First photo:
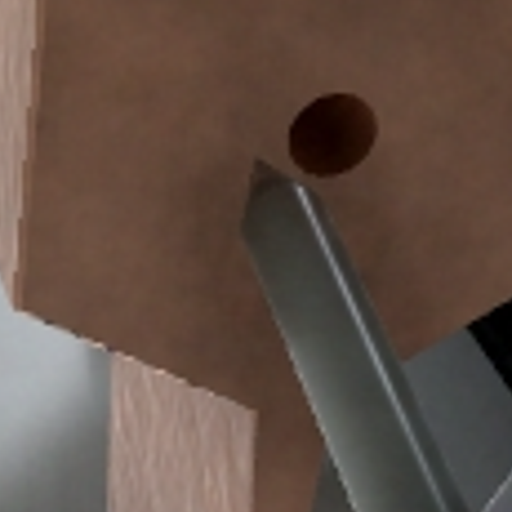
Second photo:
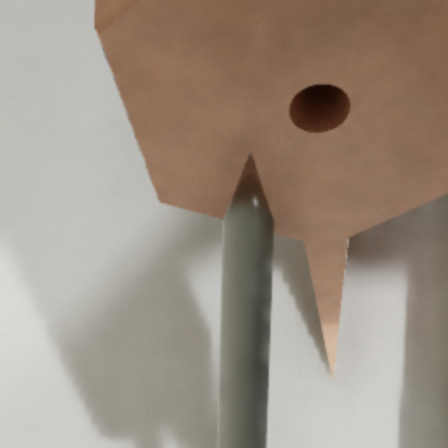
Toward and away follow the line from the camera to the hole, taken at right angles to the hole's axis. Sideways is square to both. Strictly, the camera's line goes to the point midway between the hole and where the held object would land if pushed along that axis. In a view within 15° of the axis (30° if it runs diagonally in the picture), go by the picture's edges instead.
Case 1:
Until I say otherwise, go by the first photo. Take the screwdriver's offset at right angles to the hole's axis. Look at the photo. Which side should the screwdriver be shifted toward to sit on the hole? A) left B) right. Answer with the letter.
B
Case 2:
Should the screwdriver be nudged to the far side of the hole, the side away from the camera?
Yes
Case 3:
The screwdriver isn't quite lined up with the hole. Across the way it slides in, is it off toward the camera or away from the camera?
toward
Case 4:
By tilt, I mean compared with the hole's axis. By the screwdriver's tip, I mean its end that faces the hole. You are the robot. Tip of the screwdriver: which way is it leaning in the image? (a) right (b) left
a
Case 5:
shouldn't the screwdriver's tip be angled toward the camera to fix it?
no
